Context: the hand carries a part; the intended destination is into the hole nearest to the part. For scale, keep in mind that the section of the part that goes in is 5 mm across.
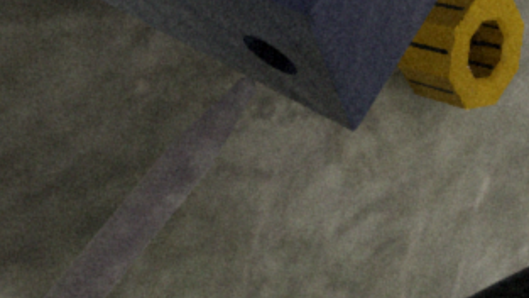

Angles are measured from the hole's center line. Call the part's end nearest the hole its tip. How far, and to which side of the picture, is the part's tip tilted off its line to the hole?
4.9° to the right
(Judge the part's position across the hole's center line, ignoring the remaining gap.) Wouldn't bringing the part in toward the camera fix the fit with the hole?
No
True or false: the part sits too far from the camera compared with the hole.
False
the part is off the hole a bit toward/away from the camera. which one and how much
toward, 1.8 mm
